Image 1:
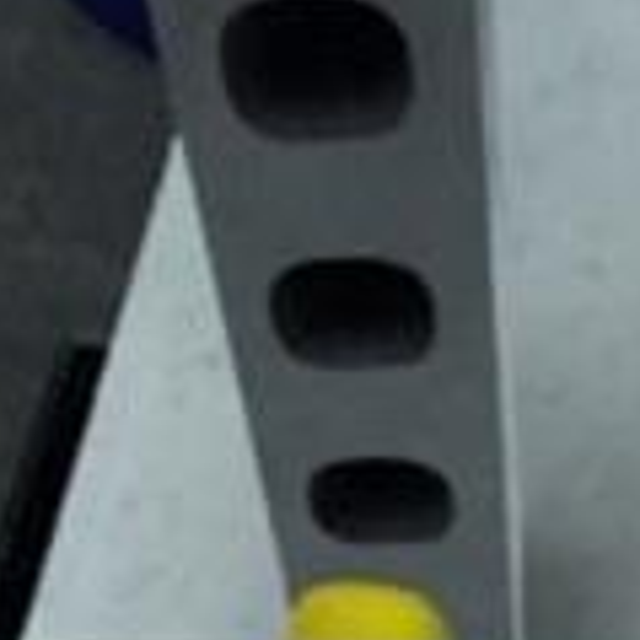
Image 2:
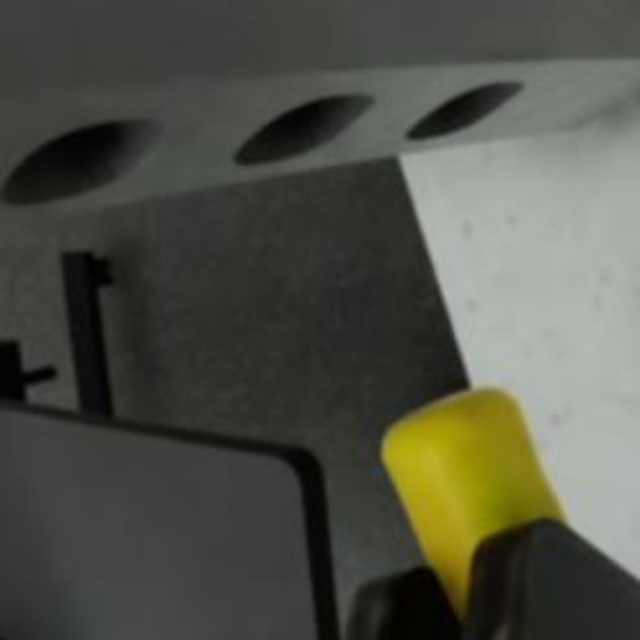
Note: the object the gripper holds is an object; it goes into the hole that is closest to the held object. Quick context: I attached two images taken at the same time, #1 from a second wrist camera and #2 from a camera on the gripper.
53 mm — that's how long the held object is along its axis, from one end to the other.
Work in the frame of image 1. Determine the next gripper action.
Tilt the object's tail end 3° right and 4° closer to the camera, pivoting on its leading end. Shift the object 2.9 mm left and 2.2 mm farther from the camera. Then slide it straight in.
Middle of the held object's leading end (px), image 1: [374, 609]
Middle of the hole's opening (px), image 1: [352, 317]
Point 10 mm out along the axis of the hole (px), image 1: [348, 407]
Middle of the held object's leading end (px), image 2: [437, 403]
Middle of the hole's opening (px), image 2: [304, 130]
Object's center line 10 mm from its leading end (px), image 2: [478, 494]
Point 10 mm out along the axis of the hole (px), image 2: [342, 213]
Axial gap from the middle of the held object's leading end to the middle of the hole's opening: 32.0 mm
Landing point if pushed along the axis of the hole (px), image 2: [308, 117]
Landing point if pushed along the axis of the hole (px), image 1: [386, 301]
